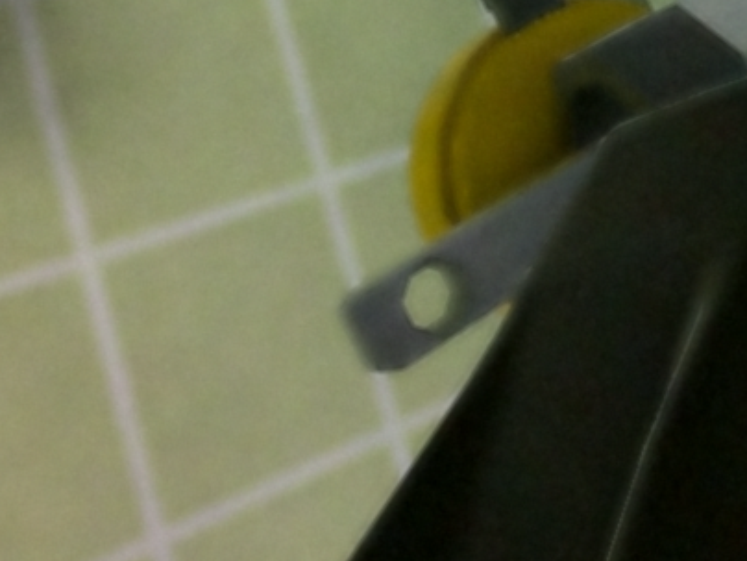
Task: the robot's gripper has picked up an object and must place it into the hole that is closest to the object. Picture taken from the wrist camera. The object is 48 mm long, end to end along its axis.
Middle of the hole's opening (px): [437, 296]
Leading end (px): [516, 289]
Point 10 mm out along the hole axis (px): [470, 295]
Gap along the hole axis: 12.6 mm
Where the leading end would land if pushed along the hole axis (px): [471, 291]
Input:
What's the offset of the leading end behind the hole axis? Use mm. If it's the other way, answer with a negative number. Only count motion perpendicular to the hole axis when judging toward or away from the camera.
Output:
+3.6
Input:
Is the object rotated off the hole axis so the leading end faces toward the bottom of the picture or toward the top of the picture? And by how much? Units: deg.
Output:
Unclear from this view: probably between 23 degrees up and 5 degrees down. I'd look again from closer, or from another side.
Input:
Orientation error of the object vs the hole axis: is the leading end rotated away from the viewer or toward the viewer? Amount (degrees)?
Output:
Unclear from this view: probably between 12 degrees toward and 16 degrees away. A closer look or another angle would help.
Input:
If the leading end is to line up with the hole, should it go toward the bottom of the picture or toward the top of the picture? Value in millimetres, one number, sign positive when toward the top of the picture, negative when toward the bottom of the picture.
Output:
-0.4
